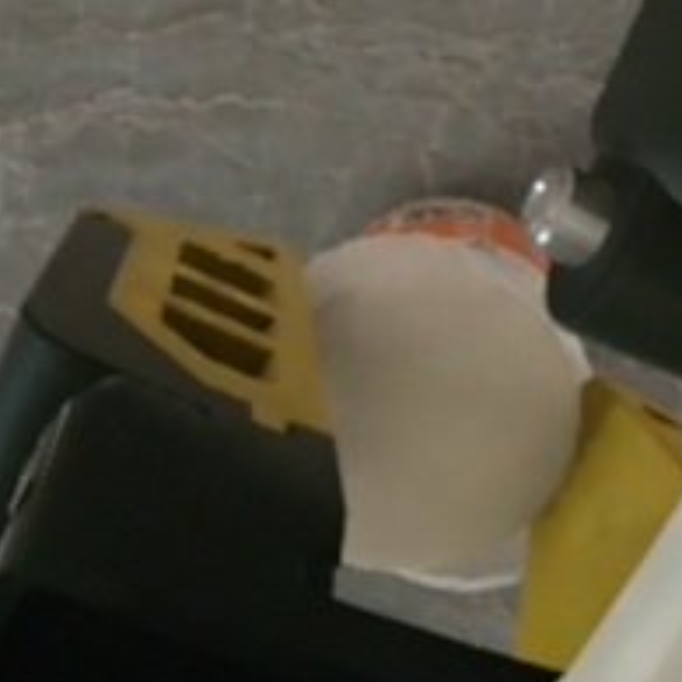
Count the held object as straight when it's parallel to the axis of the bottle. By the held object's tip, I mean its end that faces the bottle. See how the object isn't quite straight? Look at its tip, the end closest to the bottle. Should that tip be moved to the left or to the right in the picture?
Right

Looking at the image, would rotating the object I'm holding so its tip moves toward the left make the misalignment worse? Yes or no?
Yes

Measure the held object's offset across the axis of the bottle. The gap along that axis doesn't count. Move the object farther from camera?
Yes

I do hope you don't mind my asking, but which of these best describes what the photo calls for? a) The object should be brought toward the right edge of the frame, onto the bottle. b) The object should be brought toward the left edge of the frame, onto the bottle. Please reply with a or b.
a

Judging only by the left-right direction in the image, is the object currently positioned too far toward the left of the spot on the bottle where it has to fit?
Yes
